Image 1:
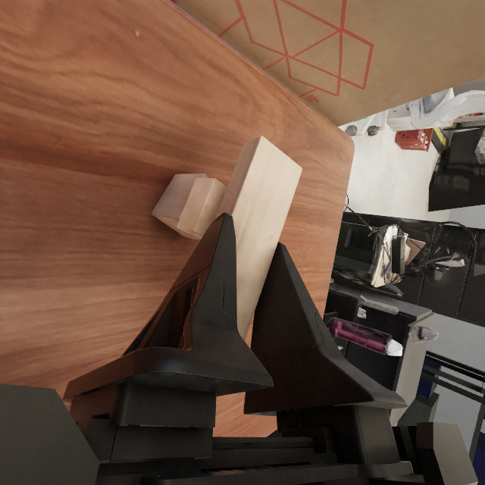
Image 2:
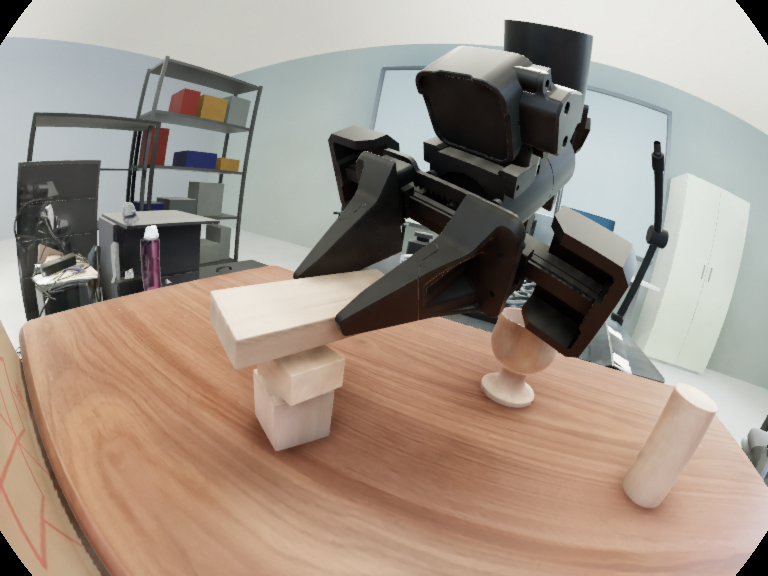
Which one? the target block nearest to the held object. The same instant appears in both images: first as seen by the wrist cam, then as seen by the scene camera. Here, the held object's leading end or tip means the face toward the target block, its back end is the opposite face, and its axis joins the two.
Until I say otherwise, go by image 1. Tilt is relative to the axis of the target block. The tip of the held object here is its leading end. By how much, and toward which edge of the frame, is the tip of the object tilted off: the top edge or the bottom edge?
6° toward the bottom edge
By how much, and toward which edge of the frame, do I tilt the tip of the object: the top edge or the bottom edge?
6° toward the top edge
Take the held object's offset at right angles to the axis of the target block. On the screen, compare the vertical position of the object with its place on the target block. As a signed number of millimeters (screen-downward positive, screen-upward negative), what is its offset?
+9.8 mm
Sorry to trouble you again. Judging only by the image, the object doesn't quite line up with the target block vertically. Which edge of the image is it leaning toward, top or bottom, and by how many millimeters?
Bottom, 9.8 mm
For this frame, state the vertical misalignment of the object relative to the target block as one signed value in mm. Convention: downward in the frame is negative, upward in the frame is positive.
-9.8 mm
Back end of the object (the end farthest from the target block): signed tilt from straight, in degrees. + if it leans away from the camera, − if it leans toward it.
-13°
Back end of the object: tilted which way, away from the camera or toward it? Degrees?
Toward the camera, 13°
